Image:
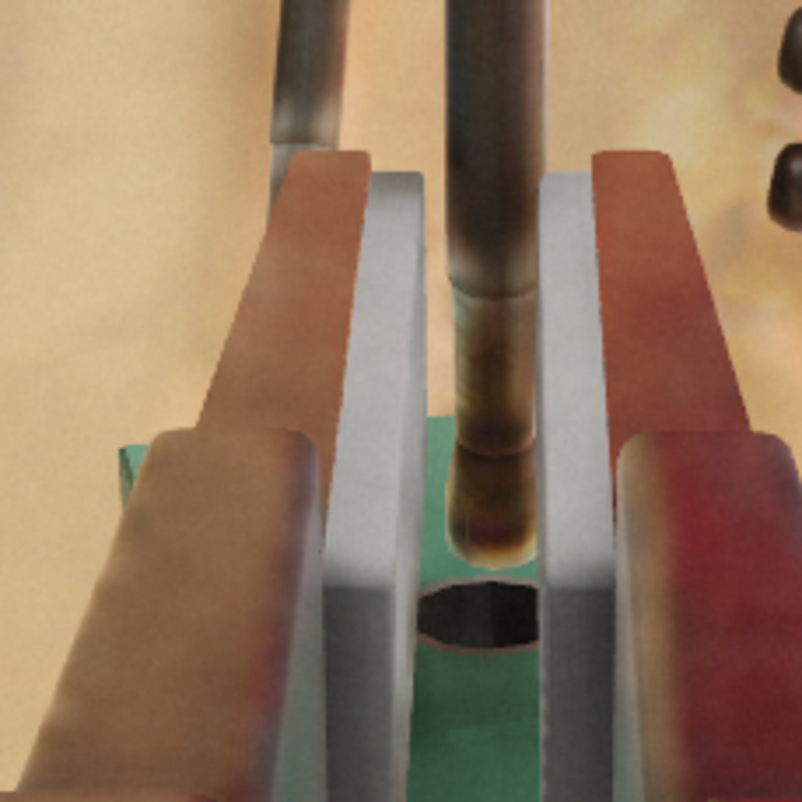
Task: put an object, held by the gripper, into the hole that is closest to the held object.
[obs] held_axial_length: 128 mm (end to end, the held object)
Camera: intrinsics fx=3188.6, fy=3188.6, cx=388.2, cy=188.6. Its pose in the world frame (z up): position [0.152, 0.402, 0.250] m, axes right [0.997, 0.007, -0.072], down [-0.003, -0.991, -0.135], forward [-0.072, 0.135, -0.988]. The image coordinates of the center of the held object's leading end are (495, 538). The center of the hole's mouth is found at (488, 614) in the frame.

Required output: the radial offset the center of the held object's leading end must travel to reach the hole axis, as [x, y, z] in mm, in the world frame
[-0.4, -0.8, 1.8]

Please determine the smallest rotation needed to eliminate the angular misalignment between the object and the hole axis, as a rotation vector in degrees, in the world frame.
[-14, -1, 1]

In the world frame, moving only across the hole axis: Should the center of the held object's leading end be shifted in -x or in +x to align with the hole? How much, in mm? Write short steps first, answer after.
Move right ≈ -0.5 mm, along [1.00, 0.02, -0.04]
Move away from the camera ≈ -2.0 mm, along [-0.04, 0.42, -0.91]
x: -0.5 × 1.0 + -2.0 × -0.04 = -0.4 mm
Answer: 0.4 mm -x

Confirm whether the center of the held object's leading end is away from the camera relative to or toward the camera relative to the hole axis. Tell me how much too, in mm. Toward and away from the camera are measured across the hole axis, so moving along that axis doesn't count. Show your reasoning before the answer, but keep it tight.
Leading end at (495, 538), hole at (488, 614)
Gap along the axis ≈ 4.0 mm
Pushed straight in, it lands at (496, 600)
Its miss has a component of 14.1 px away from the camera
Scale that way ≈ 7.05 px/mm
Offset = 14.1 / 7.05 = 2.0 mm
Answer: 2.0 mm away

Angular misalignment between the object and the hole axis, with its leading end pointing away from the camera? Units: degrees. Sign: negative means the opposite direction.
14

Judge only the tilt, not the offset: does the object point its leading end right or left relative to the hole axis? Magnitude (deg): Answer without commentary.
1 degree left

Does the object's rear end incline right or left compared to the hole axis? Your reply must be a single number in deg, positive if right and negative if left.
1
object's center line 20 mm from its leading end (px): (496, 255)
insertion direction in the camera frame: [0.02, 0.96, 0.29]
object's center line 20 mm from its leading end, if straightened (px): (490, 218)
